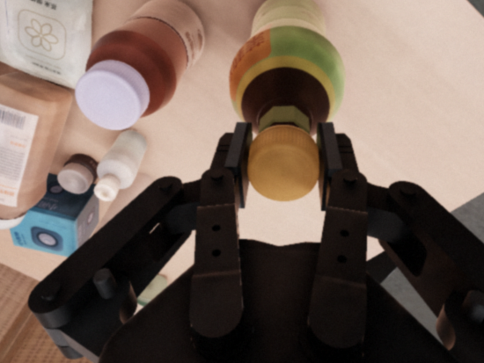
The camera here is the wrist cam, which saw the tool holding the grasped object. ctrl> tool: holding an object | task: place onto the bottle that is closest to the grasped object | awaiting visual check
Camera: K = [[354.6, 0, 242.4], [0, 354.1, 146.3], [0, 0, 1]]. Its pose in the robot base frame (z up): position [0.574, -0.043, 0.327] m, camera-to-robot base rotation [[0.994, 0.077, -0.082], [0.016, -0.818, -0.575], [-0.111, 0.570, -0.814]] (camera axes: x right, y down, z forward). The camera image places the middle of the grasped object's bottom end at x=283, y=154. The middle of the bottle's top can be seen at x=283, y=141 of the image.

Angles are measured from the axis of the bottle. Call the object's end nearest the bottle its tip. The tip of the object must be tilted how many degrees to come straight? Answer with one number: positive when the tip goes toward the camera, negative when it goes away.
+5°
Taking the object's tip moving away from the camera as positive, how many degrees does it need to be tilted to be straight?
-5°
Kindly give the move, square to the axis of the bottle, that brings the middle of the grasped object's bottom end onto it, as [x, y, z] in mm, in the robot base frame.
[0.0, 0.3, 0.0]
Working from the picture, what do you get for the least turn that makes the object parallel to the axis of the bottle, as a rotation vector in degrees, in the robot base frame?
[5, 0, 0]
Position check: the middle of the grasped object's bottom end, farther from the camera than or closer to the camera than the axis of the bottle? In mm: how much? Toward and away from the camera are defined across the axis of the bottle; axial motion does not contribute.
Farther, 0.3 mm
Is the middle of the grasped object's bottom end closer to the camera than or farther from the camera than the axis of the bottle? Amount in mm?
Farther, 0.3 mm
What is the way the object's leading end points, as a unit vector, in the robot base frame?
[0.01, -0.09, -1.00]
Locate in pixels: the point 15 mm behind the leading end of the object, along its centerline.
x=282, y=172
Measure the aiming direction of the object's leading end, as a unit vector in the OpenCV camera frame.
[0.12, -0.50, 0.86]
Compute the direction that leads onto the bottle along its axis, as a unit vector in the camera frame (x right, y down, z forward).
[0.11, -0.57, 0.81]
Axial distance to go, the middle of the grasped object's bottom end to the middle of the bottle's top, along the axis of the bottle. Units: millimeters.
10.7 mm
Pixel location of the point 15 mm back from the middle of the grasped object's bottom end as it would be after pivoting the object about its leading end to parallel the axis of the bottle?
x=282, y=175
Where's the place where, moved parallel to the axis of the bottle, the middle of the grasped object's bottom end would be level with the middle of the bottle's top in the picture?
x=283, y=141
